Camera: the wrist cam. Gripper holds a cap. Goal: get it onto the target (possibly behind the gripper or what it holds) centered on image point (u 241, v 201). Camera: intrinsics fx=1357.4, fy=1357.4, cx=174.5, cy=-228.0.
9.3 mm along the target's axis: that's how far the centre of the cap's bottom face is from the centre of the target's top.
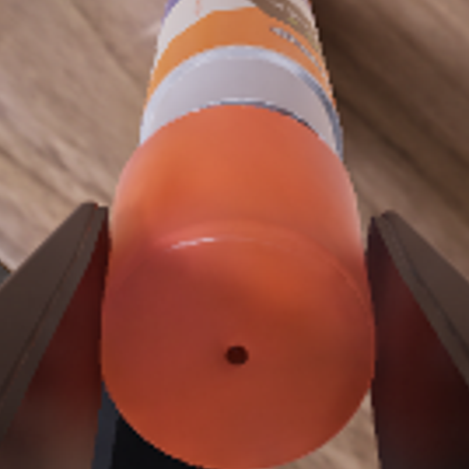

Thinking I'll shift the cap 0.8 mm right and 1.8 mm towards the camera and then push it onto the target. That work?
No. That move goes the wrong way. Swing the cap's rear end 8° towards the camera, pivoting on its leading end. Shift the cap 0.8 mm right and 1.8 mm away from the camera. Then slide it straight on.
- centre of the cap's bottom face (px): (234, 217)
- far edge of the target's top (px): (243, 303)
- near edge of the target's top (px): (240, 98)
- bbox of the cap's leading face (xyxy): [113, 104, 357, 327]
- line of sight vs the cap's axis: 30°
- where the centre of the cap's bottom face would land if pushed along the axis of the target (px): (234, 186)
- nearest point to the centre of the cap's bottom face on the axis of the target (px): (242, 233)
